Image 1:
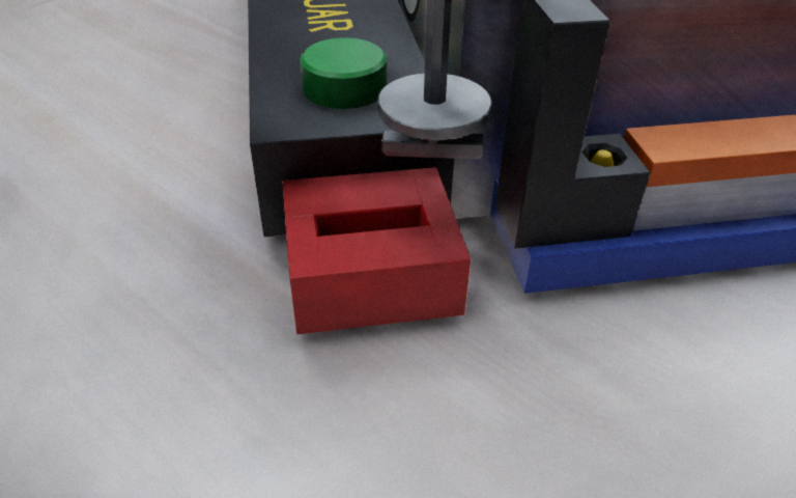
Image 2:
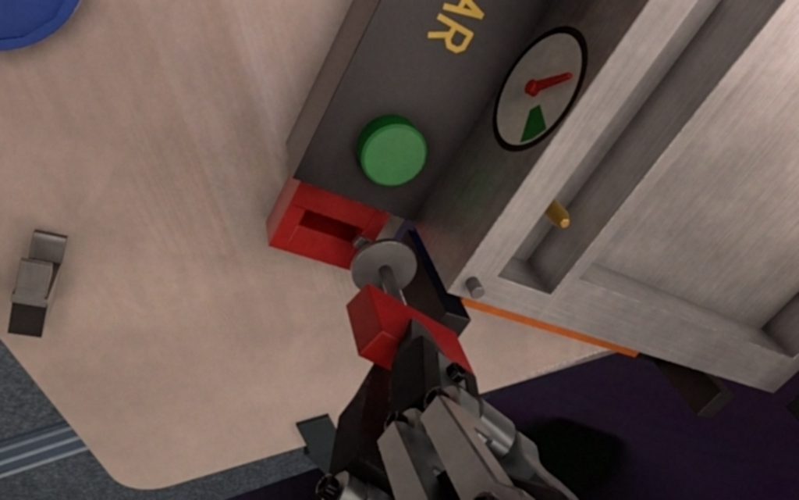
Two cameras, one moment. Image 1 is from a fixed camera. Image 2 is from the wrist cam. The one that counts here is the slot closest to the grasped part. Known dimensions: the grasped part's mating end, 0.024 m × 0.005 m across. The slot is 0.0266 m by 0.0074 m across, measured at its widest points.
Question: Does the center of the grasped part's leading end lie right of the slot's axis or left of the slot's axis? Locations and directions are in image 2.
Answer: Right
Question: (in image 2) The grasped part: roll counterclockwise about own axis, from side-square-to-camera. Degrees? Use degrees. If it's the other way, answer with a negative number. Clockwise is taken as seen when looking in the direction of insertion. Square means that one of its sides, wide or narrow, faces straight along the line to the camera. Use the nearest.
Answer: 32
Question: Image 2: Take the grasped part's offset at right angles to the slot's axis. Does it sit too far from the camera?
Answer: Yes.
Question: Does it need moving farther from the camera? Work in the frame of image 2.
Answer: No.
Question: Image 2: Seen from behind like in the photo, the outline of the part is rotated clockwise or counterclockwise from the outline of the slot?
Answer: clockwise
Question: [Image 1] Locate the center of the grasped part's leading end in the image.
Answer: [432, 154]
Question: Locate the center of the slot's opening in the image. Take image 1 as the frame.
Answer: [371, 219]
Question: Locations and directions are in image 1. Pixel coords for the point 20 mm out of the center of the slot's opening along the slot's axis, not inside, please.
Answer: [370, 151]
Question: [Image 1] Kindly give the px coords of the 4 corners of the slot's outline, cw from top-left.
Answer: [315, 215], [421, 205], [427, 224], [317, 235]
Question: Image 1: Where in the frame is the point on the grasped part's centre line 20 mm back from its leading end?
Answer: [435, 78]
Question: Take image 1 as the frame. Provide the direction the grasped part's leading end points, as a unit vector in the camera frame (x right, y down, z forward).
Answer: [-0.01, 0.75, 0.66]
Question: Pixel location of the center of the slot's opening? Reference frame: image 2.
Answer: [332, 227]
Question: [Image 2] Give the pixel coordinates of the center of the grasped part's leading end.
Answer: [376, 248]
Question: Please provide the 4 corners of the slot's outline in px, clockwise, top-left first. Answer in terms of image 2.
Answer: [306, 209], [364, 229], [356, 243], [298, 224]
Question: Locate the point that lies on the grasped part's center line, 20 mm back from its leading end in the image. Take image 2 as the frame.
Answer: [387, 277]
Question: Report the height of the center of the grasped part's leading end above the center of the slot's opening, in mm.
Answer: 14
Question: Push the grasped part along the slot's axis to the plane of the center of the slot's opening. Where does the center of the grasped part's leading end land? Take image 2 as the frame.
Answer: [369, 229]
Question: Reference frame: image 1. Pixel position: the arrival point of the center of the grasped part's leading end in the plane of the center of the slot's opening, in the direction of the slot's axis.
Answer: [429, 202]
